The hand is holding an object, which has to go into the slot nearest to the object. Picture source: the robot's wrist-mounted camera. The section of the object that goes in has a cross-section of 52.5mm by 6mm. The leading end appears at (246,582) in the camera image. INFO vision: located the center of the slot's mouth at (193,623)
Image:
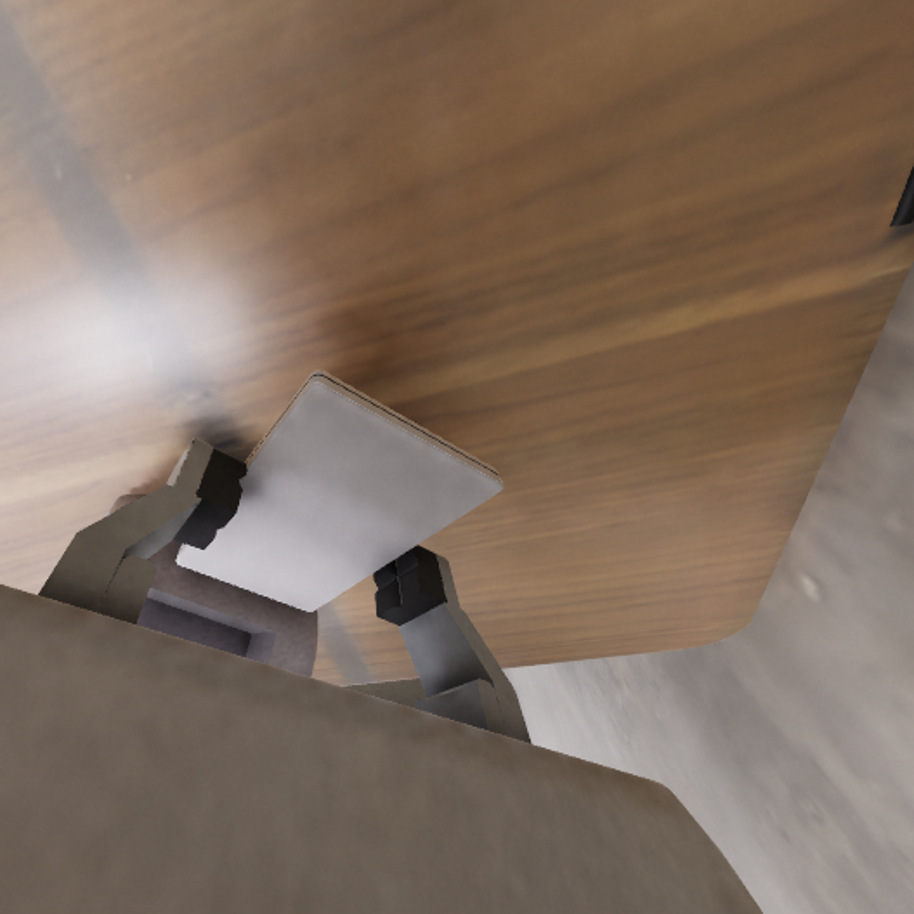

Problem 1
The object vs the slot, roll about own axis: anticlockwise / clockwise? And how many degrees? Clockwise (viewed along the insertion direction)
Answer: anticlockwise, 2°
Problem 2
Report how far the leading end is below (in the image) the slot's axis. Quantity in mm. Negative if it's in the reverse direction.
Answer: -12.1
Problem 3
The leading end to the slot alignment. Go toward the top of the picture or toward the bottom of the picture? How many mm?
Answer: down, 12.1 mm
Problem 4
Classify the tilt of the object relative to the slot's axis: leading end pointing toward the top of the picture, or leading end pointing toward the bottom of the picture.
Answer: down
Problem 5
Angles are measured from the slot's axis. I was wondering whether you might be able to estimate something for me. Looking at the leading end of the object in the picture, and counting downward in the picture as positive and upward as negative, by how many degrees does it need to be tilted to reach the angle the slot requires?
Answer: -17°
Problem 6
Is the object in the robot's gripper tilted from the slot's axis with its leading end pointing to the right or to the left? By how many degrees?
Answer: left, 10°
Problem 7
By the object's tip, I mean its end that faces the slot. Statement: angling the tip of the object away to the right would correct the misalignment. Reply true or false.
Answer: true
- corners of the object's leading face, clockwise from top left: (179,547), (308,598), (307,614), (173,564)
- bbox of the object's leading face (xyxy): [173, 547, 308, 614]
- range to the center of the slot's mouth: 14.9 cm
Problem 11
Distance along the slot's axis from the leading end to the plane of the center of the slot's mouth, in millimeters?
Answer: Hard to tell when looking along the axis: about 1 to 17 mm. A look from the side would settle it.
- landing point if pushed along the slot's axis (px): (238,585)
